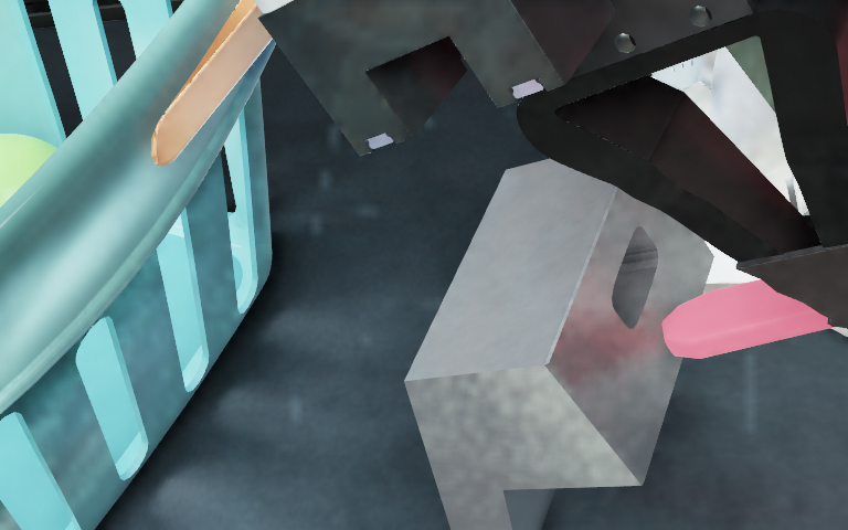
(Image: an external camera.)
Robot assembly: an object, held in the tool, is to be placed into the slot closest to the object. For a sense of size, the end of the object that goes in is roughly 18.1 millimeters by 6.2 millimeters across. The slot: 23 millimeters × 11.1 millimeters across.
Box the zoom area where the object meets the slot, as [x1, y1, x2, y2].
[458, 130, 848, 520]
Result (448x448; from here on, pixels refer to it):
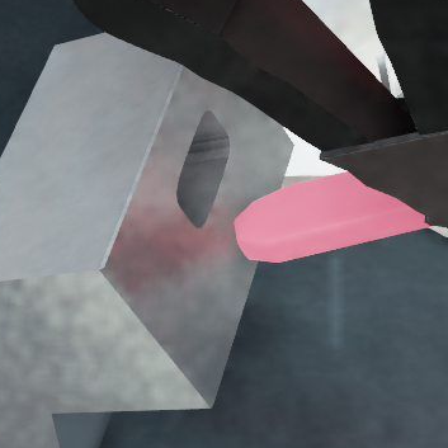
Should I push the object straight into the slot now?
No. Tilt the object's tail end 3 degrees down in the image and 3 degrees farther from the camera, pivoting on its leading end. Turn it 9 degrees counterclockwise, as seen from its tail end. Shift the object 12.0 mm up in the image and 7.8 mm closer to the camera. Then guide it straight in.
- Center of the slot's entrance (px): [204, 168]
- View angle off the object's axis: 57 degrees
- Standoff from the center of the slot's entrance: 1.6 mm
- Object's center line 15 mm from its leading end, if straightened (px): [318, 220]
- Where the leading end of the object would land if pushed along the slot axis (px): [236, 230]
